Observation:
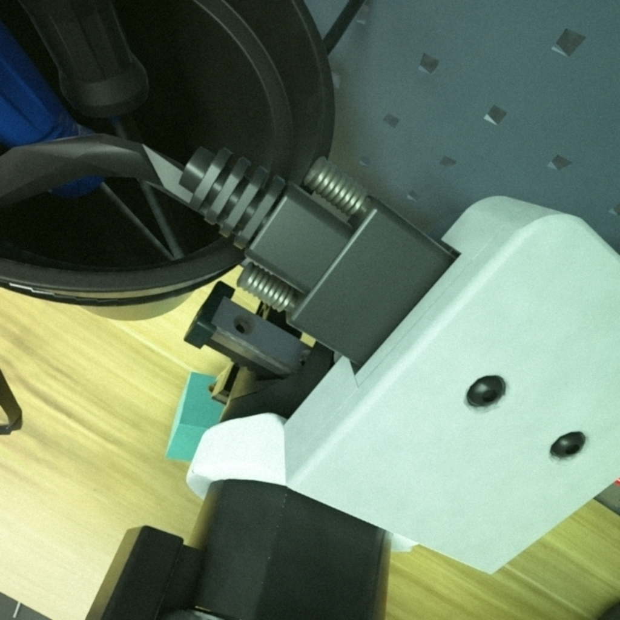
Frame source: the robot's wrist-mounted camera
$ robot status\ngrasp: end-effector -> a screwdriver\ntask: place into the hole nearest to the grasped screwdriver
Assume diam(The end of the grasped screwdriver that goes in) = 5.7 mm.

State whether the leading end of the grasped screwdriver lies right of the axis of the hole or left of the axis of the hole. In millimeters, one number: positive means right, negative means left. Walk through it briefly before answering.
Leading end at (214, 384), hole at (213, 388)
Gap along the axis ≈ 4.0 mm
Pushed straight in, it lands at (213, 387)
Its miss has a component of 0.6 px left
Scale that way ≈ 1.45 px/mm
Offset = 0.6 / 1.45 = 0.4 mm
Final answer: -0.4

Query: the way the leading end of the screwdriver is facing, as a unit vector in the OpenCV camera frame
[-0.58, 0.51, 0.64]

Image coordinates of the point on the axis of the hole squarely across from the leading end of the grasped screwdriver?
(214, 385)

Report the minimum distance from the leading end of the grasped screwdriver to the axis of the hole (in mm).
0.7 mm
